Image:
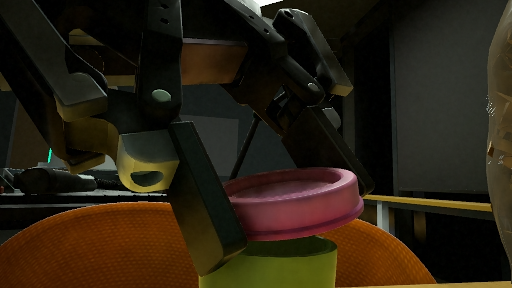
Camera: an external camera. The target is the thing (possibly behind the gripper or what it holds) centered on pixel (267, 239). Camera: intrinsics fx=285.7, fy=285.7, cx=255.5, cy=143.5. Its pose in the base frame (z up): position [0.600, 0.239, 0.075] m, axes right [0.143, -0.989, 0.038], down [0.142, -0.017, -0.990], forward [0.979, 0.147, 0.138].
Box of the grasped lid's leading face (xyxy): [207, 190, 364, 241]
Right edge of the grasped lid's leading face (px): (360, 200)
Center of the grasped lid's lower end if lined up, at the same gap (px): (268, 208)
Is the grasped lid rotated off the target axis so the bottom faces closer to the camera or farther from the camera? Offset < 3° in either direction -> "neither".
Farther
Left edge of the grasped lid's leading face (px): (209, 218)
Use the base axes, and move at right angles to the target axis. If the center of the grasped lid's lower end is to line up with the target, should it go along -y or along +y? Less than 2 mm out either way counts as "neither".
+y
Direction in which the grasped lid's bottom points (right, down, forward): [0.14, 0.99, 0.05]
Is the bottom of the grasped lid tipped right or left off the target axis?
Right
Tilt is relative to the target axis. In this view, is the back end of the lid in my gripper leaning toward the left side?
Yes
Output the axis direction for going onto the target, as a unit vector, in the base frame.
[0.00, 0.00, -1.00]
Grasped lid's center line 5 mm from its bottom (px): (281, 194)
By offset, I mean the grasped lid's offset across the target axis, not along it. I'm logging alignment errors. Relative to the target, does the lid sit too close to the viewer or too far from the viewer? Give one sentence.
It sits too close to the viewer.
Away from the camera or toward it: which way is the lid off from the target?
toward
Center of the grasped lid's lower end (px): (283, 209)
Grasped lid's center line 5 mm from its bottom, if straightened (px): (283, 193)
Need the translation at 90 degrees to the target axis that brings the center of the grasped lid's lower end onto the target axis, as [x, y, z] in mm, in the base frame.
[3.3, 5.2, 0.0]
